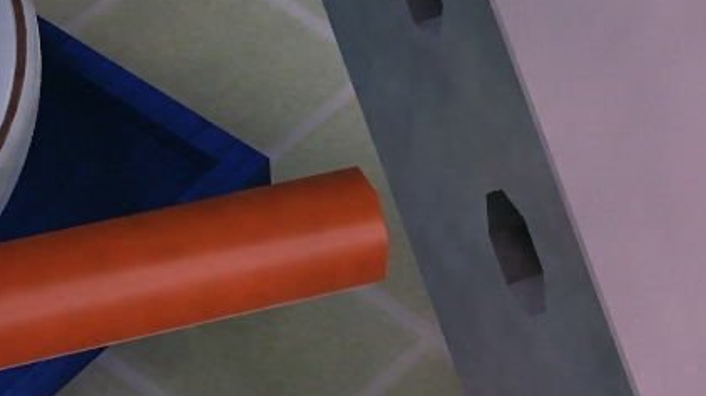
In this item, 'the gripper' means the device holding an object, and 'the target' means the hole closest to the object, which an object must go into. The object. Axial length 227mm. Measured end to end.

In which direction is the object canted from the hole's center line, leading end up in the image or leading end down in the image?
down
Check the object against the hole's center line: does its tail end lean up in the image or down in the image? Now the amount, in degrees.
6 degrees up
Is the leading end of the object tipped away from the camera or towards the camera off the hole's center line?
away
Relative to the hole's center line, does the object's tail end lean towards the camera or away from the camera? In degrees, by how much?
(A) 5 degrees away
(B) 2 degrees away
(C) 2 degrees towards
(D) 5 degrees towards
D
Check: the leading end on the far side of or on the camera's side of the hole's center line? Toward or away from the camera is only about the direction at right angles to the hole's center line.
camera's side
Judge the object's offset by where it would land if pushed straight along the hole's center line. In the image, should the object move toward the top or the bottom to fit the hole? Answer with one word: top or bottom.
bottom
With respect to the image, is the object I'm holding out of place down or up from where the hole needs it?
up
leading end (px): (365, 225)
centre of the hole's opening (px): (515, 252)
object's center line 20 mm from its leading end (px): (230, 255)
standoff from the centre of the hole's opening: 20.6 mm
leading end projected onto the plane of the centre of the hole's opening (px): (500, 178)
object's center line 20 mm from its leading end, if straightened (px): (231, 272)
